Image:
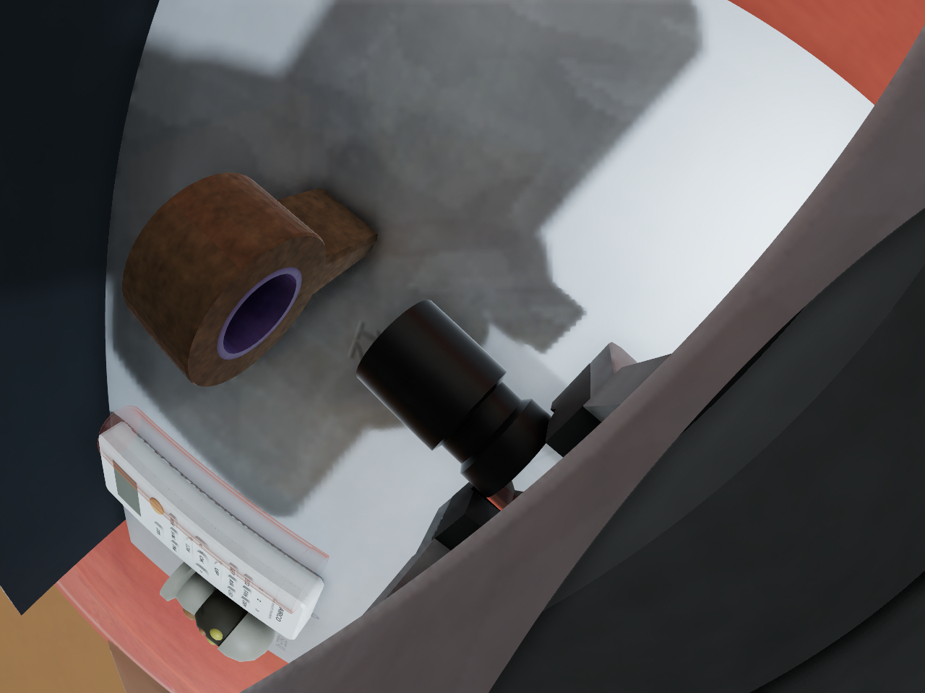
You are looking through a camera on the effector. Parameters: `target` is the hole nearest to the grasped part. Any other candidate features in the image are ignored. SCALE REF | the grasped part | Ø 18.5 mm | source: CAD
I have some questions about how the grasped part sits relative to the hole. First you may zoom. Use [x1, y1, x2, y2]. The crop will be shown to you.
[110, 100, 600, 590]
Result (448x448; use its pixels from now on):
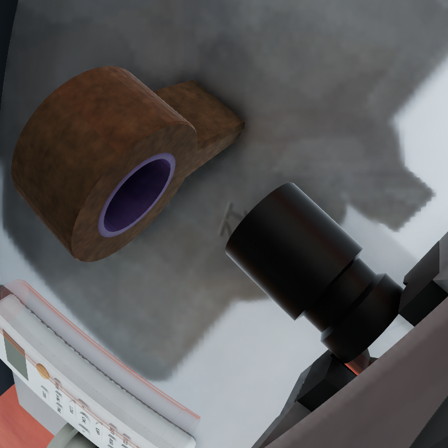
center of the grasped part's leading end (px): [260, 219]
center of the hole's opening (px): [138, 196]
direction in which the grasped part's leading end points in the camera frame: [-0.73, -0.68, 0.12]
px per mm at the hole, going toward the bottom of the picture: 4.7
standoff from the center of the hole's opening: 23.6 mm
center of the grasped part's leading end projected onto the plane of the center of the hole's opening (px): [173, 144]
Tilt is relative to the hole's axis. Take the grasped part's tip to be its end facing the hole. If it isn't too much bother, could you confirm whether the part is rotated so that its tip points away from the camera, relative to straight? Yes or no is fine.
Yes
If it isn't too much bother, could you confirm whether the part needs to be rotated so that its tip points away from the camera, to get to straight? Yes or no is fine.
No
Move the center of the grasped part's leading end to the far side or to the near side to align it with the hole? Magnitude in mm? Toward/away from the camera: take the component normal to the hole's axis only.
4.1 mm to the far side
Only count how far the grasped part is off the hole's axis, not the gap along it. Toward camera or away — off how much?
4.1 mm toward the camera.
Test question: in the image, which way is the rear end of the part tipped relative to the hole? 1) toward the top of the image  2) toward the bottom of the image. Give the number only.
2
